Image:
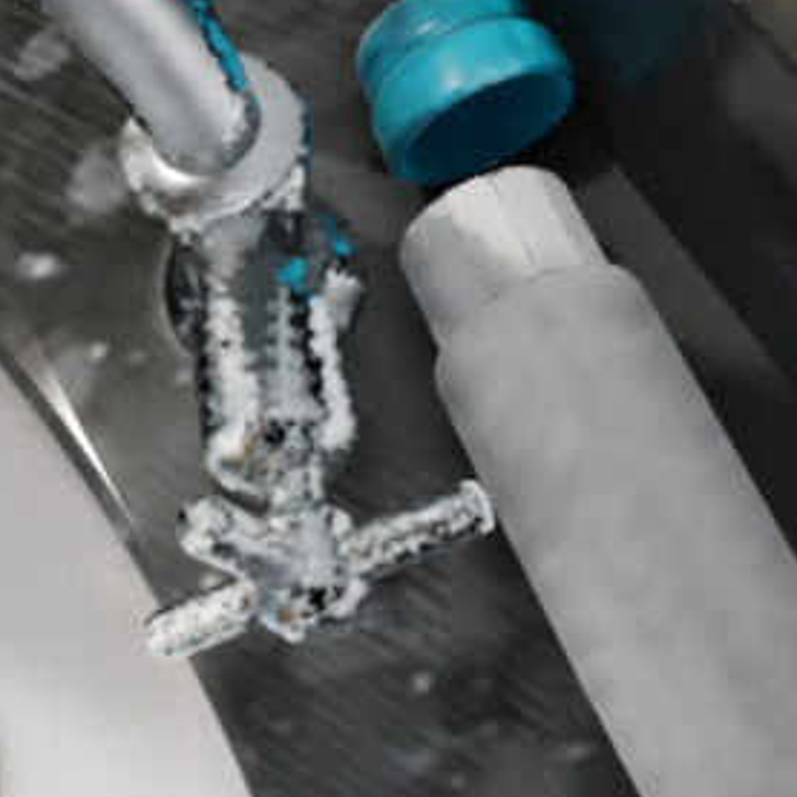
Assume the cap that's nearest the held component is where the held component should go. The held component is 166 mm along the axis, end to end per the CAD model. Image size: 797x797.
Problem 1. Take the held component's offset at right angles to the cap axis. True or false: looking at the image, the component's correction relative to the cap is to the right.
True
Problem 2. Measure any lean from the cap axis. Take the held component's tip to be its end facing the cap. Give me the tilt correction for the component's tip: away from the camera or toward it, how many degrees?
Toward the camera, 12°
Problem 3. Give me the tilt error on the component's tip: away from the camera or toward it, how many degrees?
Away from the camera, 12°
